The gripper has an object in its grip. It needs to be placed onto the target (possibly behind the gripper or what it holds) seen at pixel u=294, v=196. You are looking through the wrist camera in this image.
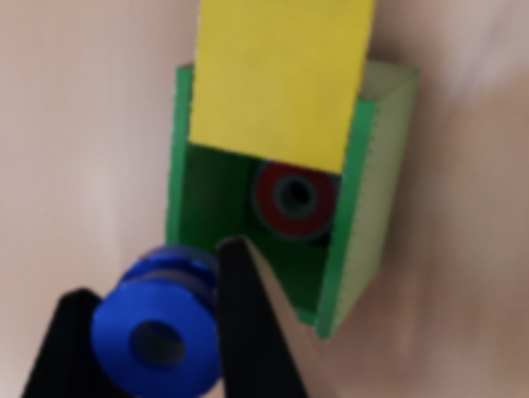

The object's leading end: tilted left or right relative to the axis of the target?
Left

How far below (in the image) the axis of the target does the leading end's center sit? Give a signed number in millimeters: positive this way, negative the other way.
5.4

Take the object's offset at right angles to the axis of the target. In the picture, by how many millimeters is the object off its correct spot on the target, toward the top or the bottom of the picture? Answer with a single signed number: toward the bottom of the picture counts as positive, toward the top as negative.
+5.4 mm

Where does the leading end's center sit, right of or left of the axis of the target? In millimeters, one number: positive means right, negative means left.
-3.1

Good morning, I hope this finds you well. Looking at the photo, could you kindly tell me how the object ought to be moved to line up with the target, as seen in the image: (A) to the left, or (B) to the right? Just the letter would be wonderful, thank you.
B

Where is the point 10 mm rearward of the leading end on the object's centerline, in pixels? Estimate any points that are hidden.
(164, 333)

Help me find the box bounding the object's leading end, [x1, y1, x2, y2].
[122, 243, 246, 359]

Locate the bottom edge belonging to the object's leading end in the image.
(183, 358)

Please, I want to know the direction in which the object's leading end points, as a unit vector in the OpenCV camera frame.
[0.27, -0.45, 0.85]

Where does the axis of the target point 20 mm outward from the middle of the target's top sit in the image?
(257, 228)

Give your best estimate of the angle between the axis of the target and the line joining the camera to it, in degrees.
25 degrees

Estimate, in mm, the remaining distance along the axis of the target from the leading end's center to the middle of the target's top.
42.9 mm

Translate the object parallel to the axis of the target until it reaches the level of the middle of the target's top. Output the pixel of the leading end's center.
(278, 220)

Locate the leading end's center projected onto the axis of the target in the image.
(201, 275)
